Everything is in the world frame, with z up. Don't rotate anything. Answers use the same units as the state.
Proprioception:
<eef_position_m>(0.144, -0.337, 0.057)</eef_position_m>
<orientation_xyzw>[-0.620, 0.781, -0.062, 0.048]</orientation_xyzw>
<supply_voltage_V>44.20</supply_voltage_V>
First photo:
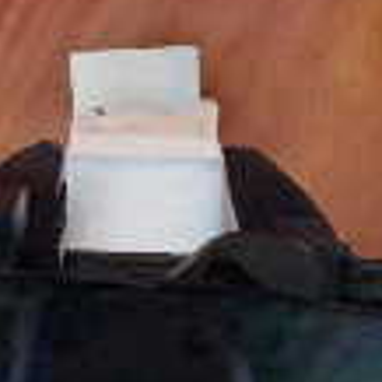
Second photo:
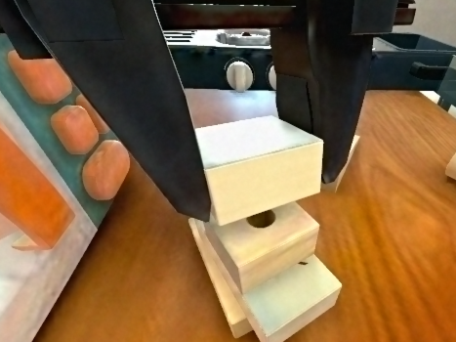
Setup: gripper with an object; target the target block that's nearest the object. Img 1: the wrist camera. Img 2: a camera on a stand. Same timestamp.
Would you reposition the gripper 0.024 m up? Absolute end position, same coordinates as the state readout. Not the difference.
(0.144, -0.337, 0.081)
